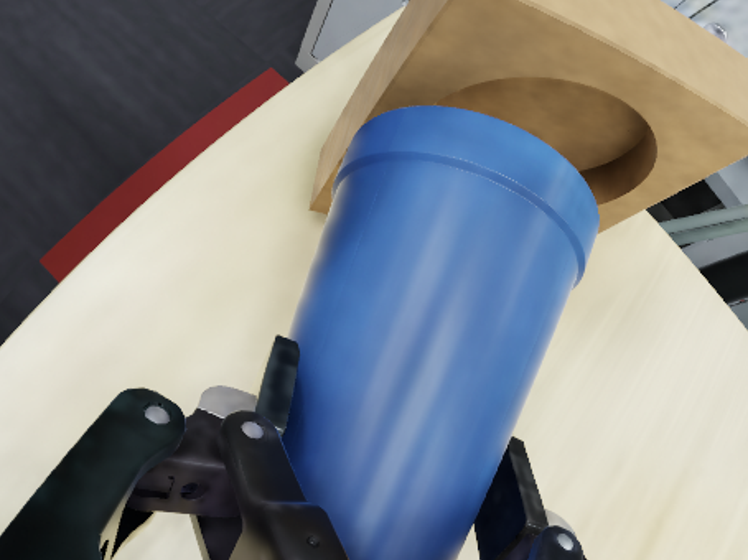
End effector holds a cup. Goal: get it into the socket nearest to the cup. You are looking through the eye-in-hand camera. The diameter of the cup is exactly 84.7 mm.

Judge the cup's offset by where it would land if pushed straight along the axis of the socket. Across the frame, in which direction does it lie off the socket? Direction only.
left
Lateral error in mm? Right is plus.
-20.6 mm
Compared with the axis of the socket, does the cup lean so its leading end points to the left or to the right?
right
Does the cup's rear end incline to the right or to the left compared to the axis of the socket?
left
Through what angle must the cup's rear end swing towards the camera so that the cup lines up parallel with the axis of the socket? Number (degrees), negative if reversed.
-6
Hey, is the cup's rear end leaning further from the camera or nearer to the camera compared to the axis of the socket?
nearer
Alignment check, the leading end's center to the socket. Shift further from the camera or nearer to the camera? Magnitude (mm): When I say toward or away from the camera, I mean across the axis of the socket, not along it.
further, 6.4 mm
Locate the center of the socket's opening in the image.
(534, 155)
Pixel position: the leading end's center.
(470, 197)
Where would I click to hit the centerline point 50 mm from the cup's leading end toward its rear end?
(418, 335)
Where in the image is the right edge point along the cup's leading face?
(598, 232)
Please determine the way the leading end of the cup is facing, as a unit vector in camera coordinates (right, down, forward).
[0.32, -0.89, 0.33]
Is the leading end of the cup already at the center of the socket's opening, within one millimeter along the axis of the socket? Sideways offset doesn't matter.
no
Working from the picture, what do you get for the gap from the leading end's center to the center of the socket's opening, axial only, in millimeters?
21.8 mm
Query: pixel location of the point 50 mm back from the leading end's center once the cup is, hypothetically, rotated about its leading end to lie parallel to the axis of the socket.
(458, 347)
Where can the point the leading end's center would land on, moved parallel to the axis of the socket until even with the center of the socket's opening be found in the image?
(474, 142)
